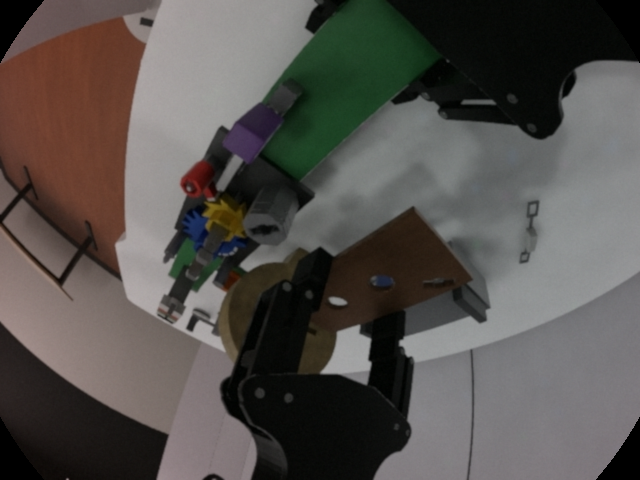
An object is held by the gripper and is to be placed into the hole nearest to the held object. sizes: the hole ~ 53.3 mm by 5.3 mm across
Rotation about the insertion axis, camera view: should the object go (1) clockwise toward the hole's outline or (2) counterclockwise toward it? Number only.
2
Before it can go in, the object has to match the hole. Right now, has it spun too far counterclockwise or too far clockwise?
clockwise
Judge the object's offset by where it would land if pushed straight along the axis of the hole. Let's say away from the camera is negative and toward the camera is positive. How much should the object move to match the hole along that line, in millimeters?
-7.6 mm
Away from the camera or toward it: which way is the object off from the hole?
toward
